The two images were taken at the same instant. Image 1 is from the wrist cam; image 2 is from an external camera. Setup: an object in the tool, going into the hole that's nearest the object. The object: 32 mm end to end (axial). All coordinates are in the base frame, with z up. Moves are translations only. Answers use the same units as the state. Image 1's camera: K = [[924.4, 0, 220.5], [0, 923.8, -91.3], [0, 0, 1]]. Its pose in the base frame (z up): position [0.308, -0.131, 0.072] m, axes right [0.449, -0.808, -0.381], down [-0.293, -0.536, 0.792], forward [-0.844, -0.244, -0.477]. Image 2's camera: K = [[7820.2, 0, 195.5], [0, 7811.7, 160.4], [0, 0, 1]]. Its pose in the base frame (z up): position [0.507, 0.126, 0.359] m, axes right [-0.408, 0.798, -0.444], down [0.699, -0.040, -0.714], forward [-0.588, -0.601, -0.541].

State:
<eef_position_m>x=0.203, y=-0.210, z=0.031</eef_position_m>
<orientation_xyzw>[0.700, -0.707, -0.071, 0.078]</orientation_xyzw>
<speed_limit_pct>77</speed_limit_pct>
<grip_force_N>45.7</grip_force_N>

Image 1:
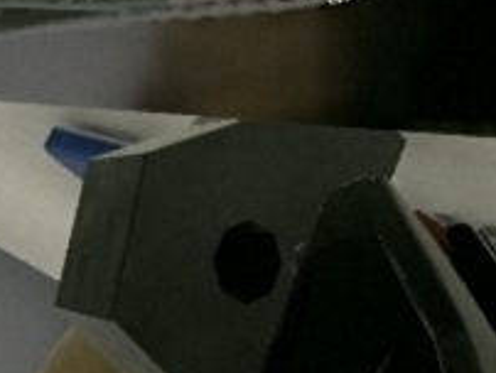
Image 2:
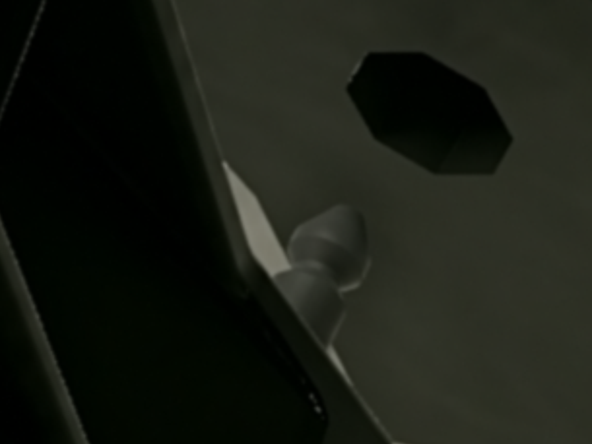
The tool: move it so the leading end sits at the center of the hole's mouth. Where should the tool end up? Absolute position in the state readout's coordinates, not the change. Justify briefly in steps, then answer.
Now at x=0.203, y=-0.210, z=0.031
Move by x=-0.009, y=0.004, z=0.001
x: 0.203 - 0.009 = 0.194
y: -0.210 + 0.004 = -0.206
z: 0.031 + 0.001 = 0.032
Final answer: x=0.194, y=-0.206, z=0.032
